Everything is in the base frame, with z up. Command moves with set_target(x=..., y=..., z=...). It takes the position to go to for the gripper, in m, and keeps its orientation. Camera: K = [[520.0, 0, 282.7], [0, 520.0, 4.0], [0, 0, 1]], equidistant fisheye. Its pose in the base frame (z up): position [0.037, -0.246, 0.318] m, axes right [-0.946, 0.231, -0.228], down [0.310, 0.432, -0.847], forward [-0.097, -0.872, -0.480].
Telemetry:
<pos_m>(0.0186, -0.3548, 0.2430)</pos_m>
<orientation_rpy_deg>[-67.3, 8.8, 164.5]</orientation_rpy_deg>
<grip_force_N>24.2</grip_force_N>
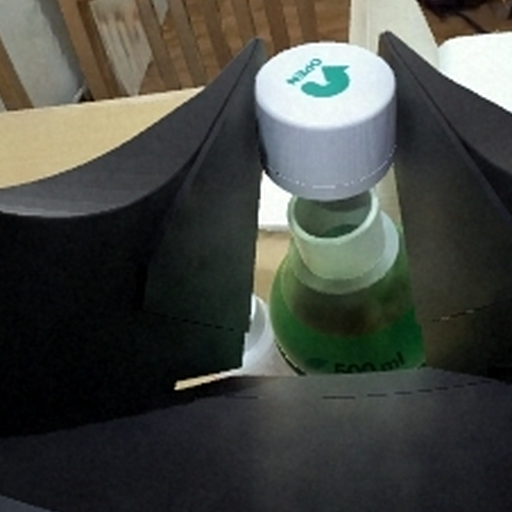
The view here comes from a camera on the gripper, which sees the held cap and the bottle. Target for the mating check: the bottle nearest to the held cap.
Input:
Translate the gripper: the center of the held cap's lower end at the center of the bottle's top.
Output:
set_target(x=0.0206, y=-0.3589, z=0.2176)
